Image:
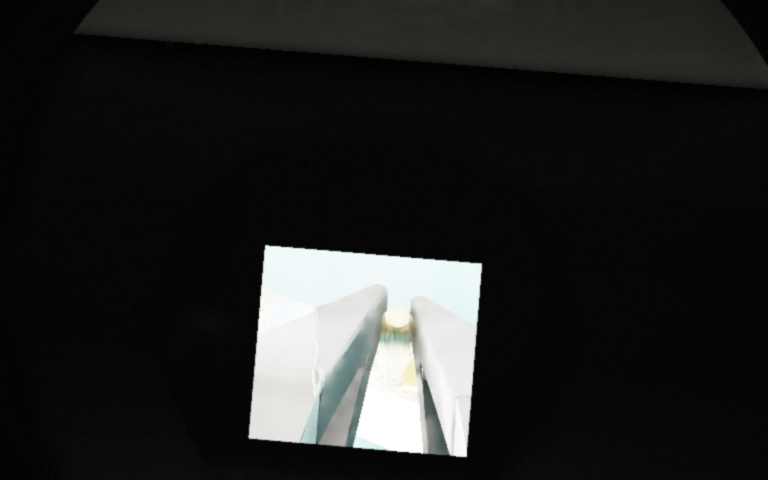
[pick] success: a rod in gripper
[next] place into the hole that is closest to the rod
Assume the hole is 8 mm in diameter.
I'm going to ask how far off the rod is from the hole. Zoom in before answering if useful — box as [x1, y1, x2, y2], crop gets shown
[350, 300, 450, 400]
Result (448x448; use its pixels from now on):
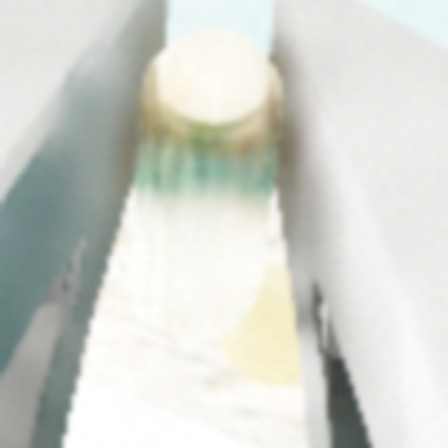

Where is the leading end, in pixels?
[193, 294]

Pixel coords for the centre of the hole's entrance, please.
[282, 324]

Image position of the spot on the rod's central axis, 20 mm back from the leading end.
[209, 119]

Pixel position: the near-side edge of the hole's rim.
[303, 383]

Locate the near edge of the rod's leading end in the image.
[211, 347]

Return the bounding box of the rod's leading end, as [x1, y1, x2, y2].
[132, 241, 254, 349]

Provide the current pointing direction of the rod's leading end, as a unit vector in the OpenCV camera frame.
[-0.04, 0.60, 0.80]

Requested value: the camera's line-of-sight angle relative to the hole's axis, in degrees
27°

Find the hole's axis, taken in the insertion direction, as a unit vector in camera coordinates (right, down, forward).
[0.17, 0.57, 0.80]

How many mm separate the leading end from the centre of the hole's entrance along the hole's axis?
4 mm

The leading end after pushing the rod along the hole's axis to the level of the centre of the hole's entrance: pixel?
[203, 321]

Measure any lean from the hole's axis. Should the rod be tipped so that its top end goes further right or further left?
left

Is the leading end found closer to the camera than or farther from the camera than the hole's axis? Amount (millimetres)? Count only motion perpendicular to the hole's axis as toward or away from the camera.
Farther, 2 mm

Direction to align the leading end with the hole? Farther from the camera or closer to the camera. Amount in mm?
Closer, 2 mm
